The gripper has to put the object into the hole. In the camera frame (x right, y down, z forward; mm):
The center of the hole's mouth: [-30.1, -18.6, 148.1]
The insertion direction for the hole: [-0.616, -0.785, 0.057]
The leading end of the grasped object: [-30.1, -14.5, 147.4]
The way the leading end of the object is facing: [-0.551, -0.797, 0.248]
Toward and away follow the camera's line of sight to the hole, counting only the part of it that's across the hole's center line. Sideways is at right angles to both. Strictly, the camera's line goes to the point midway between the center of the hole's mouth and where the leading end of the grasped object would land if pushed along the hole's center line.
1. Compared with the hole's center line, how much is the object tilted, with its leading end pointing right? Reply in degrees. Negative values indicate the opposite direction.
4
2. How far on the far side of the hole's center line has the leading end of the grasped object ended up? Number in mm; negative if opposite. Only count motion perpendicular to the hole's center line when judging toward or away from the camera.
0
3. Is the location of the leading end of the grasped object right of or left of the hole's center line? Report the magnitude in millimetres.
left, 3 mm
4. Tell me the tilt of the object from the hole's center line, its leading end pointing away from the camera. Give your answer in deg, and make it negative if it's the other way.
11
